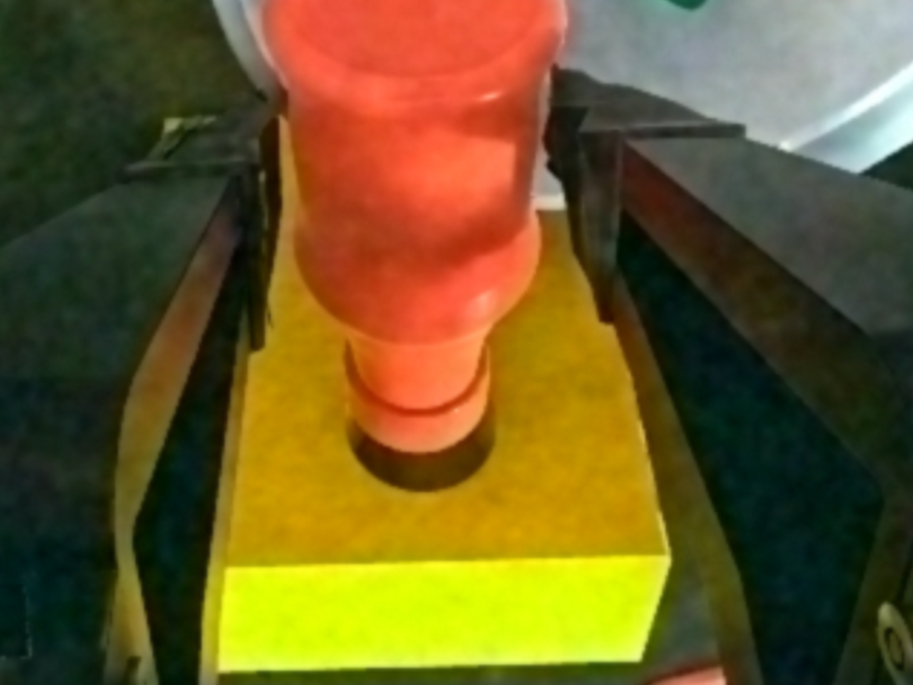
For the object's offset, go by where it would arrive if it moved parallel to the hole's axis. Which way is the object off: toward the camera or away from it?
Toward the camera, 1.9 mm.
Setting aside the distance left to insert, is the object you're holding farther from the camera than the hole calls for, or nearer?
Nearer
